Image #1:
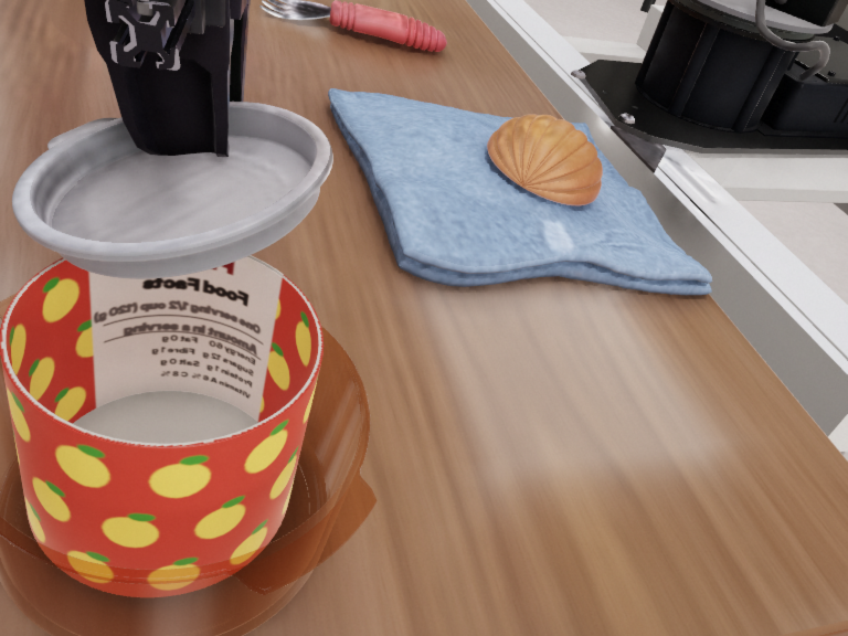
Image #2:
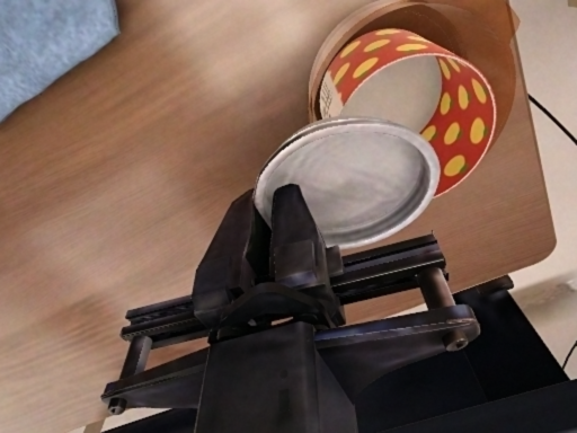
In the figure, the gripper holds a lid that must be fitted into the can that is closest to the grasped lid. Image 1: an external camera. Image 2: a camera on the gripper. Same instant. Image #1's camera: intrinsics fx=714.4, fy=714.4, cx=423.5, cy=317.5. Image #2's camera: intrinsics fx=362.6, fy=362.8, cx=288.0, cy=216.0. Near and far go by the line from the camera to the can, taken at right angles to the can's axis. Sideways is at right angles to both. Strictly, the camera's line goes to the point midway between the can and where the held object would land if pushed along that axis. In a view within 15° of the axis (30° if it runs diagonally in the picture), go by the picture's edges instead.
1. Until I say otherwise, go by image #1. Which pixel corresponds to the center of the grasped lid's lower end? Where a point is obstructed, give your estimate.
(189, 201)

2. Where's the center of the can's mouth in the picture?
(173, 326)

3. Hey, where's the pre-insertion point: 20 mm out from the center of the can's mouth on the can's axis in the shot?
(177, 249)

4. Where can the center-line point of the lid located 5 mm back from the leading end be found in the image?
(183, 181)

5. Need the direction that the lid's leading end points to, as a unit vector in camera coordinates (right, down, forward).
[0.04, 0.76, 0.65]

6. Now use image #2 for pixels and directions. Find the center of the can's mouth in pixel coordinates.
(412, 138)

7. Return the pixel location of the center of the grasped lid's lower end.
(341, 179)

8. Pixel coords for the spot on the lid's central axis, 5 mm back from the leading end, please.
(343, 189)

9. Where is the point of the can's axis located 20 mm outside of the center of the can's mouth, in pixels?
(430, 162)

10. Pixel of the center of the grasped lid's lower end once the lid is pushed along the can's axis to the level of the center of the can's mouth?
(337, 166)

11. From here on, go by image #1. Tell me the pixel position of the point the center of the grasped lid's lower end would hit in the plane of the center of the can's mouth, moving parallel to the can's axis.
(187, 240)

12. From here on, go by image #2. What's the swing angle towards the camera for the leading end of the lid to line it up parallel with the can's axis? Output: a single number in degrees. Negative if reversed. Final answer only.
-16

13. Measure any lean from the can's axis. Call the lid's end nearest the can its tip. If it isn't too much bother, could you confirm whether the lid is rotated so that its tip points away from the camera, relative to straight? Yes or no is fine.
No

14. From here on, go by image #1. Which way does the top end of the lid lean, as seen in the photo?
Left

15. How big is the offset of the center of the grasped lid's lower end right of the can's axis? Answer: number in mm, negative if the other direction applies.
+2

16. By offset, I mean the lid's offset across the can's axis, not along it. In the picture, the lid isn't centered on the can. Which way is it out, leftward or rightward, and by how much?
Rightward, 2 mm
